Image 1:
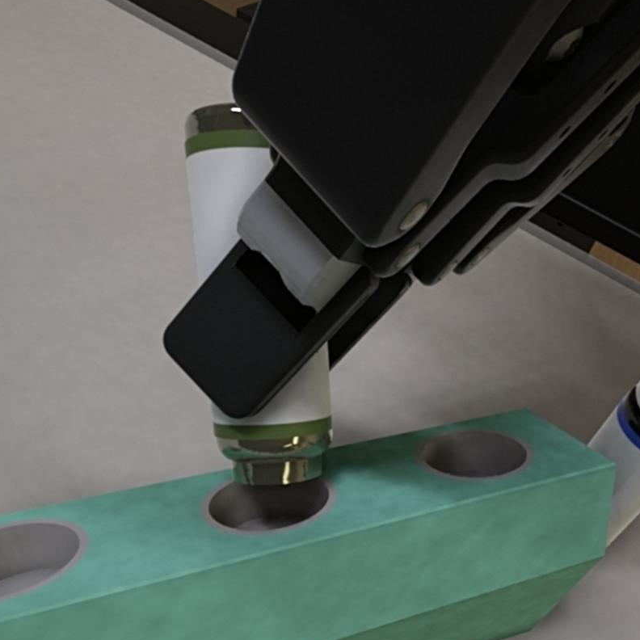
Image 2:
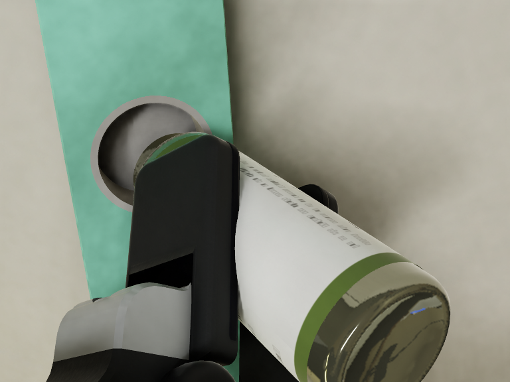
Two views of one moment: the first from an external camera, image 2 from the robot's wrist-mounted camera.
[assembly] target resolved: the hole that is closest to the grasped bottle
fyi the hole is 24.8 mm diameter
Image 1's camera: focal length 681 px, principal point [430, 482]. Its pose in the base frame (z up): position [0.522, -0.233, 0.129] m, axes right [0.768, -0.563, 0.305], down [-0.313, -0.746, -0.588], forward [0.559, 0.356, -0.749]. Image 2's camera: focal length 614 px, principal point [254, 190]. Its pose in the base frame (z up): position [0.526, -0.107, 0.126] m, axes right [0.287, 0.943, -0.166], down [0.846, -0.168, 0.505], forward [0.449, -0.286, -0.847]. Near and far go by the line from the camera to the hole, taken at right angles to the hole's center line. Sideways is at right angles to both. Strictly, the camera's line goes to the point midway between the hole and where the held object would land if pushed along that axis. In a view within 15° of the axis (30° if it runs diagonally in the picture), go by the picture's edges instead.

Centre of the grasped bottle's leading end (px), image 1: [277, 475]
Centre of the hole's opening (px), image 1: [269, 499]
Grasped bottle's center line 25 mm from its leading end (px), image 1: [268, 354]
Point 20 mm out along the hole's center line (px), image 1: [256, 410]
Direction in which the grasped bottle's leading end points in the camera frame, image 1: [0.03, 0.97, 0.22]
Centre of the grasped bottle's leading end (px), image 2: [171, 172]
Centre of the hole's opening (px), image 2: [154, 157]
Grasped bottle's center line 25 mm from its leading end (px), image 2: [231, 220]
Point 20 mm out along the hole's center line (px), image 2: [173, 188]
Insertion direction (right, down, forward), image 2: [-0.32, -0.36, 0.88]
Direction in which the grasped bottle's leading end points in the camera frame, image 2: [-0.55, -0.39, 0.74]
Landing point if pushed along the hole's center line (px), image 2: [168, 167]
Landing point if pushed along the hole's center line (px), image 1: [279, 490]
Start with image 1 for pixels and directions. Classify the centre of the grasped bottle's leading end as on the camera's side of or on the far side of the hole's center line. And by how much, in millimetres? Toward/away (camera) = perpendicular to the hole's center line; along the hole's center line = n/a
3.3 mm to the far side
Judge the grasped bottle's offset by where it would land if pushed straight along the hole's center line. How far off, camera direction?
3.3 mm too far from the camera.
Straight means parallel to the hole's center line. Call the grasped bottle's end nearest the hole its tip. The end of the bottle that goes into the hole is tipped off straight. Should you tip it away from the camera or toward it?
away
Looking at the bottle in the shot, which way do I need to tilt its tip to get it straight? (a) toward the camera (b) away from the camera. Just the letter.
b
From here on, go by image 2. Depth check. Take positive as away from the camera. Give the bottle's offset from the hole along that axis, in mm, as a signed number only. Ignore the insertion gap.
+3.8
